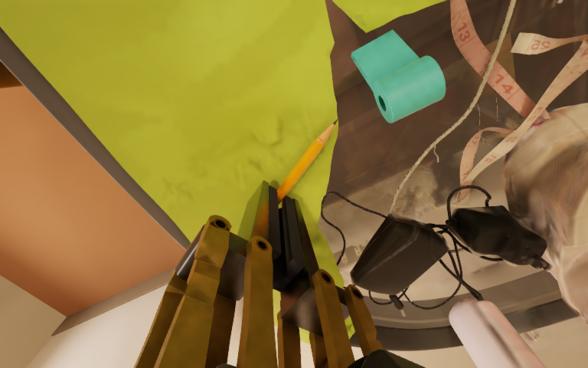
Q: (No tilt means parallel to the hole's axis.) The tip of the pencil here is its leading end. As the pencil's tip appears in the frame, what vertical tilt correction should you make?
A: Tip tilted down

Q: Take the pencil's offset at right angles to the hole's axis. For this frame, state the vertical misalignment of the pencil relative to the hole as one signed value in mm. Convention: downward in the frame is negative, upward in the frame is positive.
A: +3.6 mm
